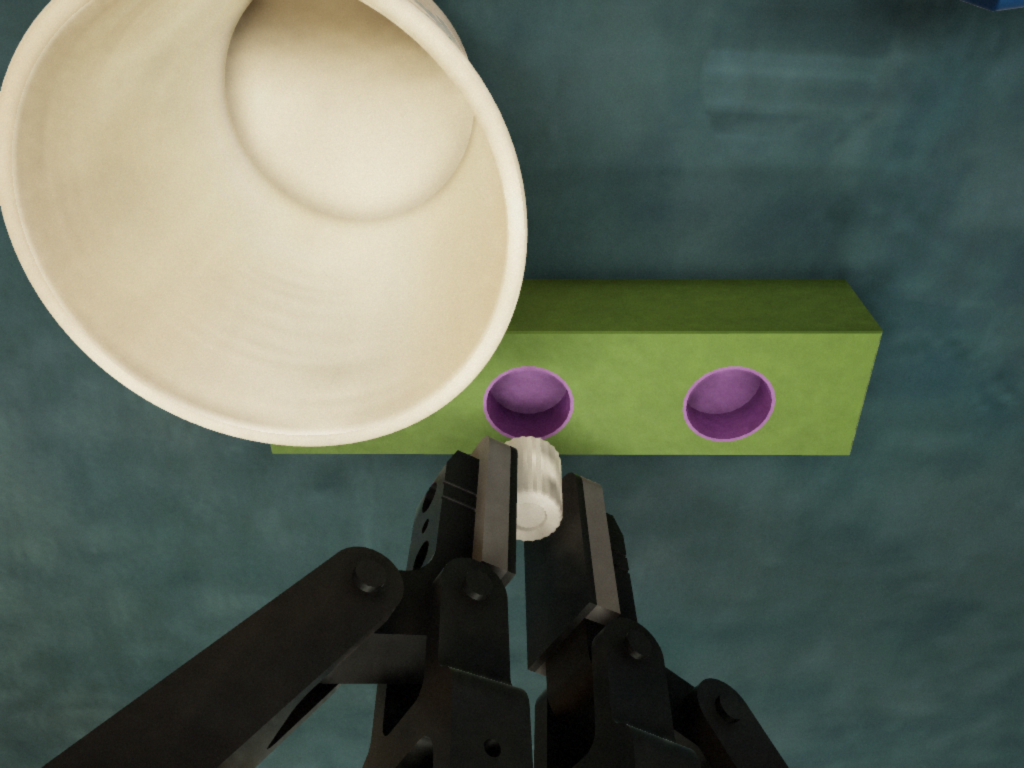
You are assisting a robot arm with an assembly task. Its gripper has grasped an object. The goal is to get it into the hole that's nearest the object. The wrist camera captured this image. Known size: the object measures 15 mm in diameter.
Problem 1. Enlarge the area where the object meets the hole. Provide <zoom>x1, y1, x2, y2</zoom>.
<zoom>410, 380, 660, 630</zoom>
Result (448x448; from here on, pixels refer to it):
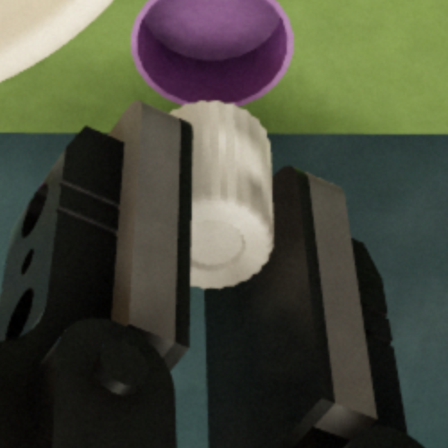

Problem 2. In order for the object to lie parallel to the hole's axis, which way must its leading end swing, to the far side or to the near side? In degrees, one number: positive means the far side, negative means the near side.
0
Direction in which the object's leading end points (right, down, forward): [0.00, -0.55, 0.84]
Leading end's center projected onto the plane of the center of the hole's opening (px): [209, 57]

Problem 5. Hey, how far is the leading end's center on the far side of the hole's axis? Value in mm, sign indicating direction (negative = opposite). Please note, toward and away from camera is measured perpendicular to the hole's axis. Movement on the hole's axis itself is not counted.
2.1

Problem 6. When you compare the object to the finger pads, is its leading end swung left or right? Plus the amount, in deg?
Right, 1°
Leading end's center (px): [209, 147]
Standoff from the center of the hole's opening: 19.4 mm
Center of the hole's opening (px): [212, 44]
